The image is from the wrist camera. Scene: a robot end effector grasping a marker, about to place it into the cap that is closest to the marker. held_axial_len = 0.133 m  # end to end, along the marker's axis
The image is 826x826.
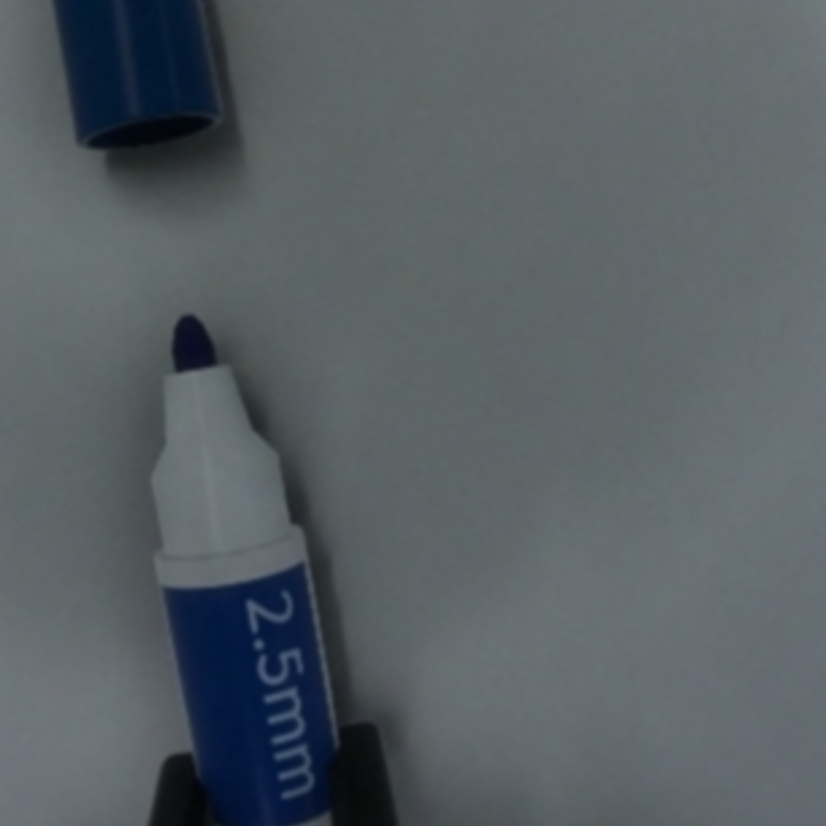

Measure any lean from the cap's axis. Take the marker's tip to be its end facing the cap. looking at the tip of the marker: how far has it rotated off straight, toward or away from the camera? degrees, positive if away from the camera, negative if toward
+7.4°
